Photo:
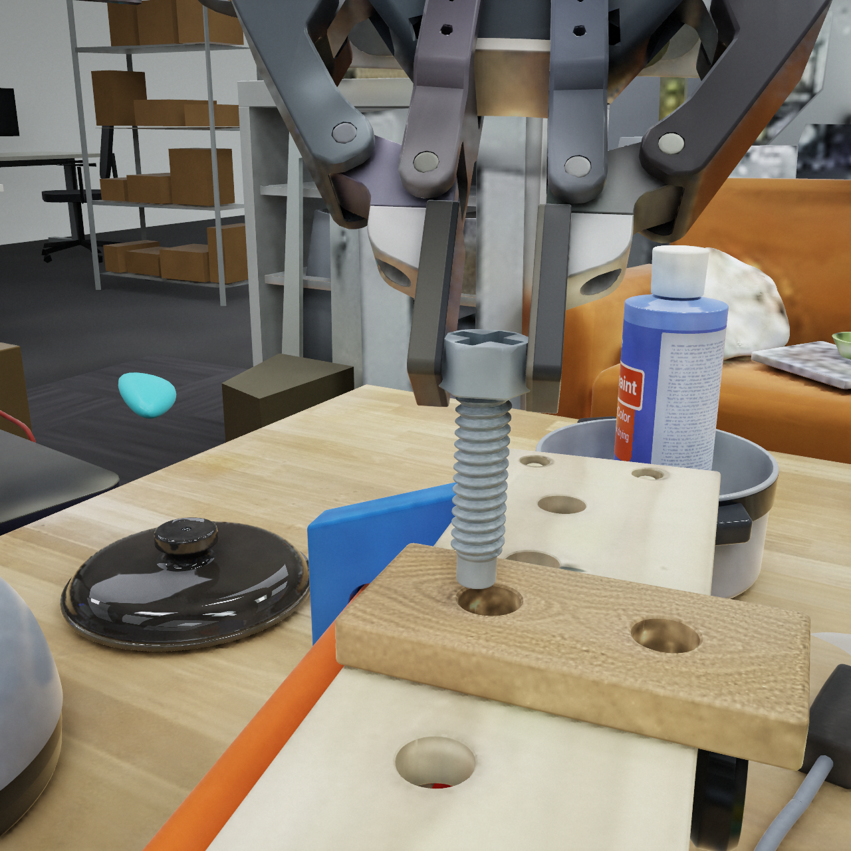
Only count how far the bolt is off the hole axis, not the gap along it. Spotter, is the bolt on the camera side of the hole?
No

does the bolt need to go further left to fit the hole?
no
